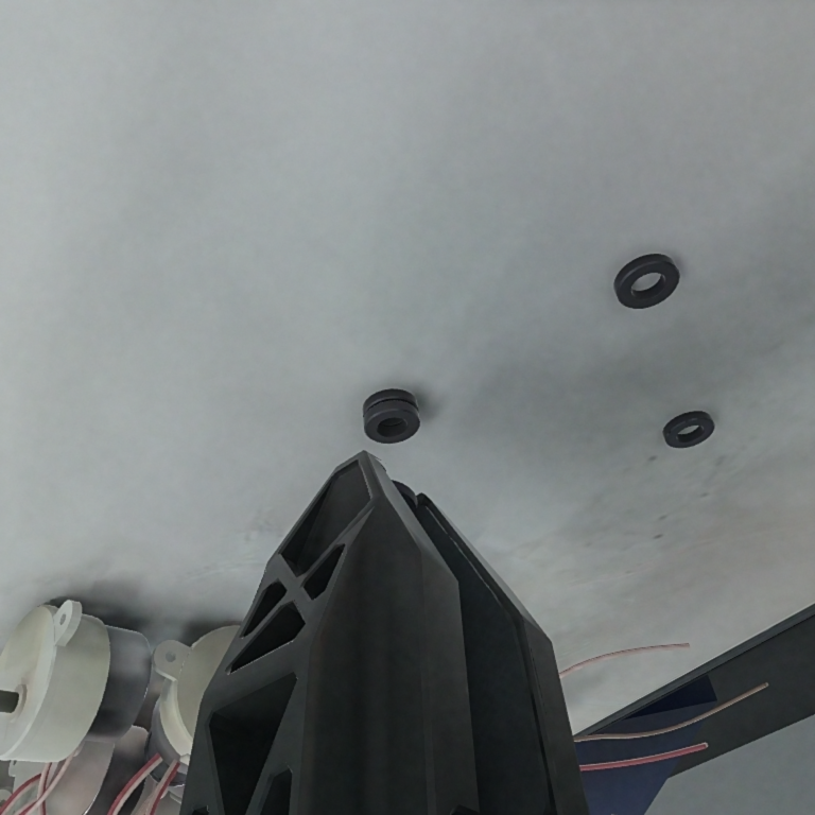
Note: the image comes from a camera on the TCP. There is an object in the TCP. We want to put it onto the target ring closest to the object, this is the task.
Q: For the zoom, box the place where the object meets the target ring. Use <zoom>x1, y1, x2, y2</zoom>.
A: <zoom>280, 350, 480, 550</zoom>
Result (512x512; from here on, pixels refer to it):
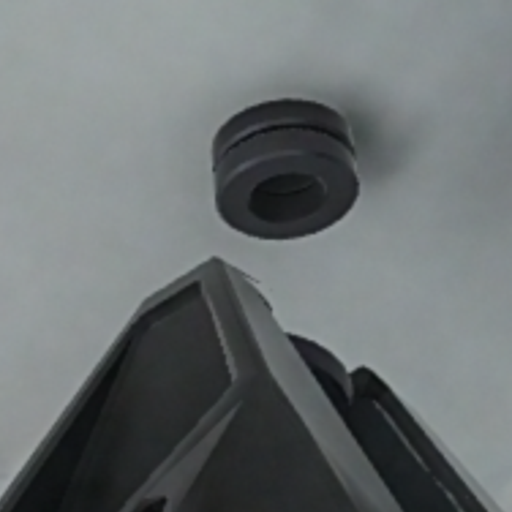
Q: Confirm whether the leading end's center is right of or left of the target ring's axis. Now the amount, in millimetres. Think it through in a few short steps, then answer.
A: Leading end at [272, 381], target ring at [287, 198]
Gap along the axis ≈ 15.6 mm
Pushed straight on, it lands at [244, 174]
Its miss has a component of 39.3 px left
Scale that way ≈ 15.52 px/mm
Offset = 39.3 / 15.52 = 2.5 mm
So: Left, 2.5 mm
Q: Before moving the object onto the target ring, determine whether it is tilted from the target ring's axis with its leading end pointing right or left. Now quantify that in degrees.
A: Right, 11°
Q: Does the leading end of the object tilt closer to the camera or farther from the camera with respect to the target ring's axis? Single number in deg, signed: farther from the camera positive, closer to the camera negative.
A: 9
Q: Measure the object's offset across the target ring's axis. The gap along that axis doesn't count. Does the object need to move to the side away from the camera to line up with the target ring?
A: Yes
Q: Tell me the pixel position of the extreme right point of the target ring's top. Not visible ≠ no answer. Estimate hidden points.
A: [360, 188]
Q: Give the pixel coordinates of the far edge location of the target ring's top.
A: [293, 242]
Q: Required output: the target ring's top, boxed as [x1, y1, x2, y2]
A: [215, 152, 359, 242]
